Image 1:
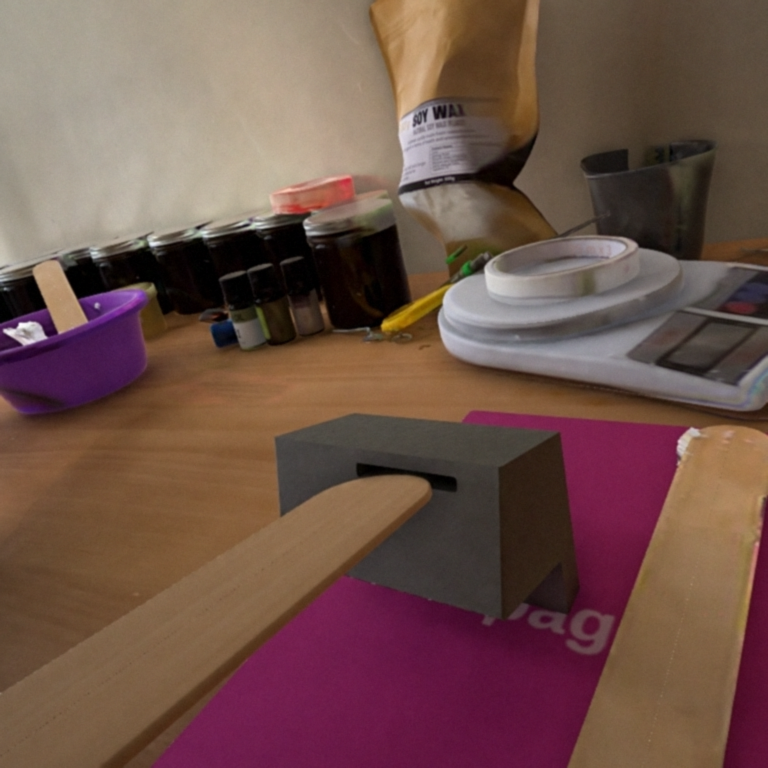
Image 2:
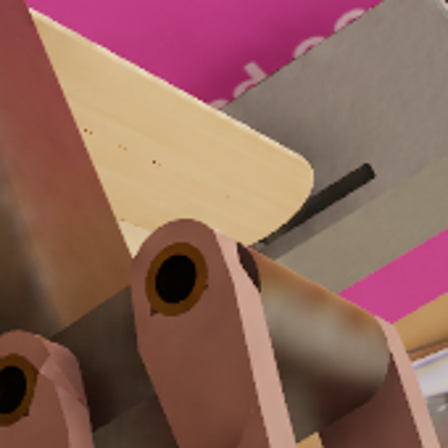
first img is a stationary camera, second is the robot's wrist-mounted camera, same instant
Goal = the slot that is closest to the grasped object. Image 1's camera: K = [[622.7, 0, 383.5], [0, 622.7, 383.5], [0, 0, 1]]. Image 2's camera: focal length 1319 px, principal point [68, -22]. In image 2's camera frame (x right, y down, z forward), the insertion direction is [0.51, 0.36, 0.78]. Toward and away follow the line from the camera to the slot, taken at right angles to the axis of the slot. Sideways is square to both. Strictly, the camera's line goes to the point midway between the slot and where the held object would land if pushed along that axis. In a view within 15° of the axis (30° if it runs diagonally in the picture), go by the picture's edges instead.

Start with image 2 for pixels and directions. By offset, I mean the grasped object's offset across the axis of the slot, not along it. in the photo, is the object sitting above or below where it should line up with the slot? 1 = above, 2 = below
2

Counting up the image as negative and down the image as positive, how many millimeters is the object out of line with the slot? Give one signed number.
+5.0 mm

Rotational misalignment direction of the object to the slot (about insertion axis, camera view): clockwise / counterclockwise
counterclockwise

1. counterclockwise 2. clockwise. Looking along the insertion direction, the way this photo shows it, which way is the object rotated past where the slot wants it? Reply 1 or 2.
1

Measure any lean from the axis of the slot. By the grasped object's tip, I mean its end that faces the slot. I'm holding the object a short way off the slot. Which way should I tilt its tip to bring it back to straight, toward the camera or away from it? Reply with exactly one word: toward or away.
away
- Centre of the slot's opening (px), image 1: [403, 476]
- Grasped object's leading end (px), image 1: [397, 477]
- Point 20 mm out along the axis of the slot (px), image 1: [350, 502]
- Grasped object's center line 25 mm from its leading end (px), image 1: [331, 524]
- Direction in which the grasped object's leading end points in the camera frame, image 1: [0.50, -0.21, 0.84]
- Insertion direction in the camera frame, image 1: [0.57, -0.15, 0.81]
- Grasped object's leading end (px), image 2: [283, 219]
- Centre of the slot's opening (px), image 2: [312, 206]
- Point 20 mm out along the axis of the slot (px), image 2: [272, 182]
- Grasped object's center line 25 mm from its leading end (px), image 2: [214, 187]
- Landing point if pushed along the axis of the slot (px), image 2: [300, 229]
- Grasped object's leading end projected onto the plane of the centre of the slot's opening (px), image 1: [418, 467]

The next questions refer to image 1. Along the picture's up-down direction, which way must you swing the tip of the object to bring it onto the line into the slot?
Downward

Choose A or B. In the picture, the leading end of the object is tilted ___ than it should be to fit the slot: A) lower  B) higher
B
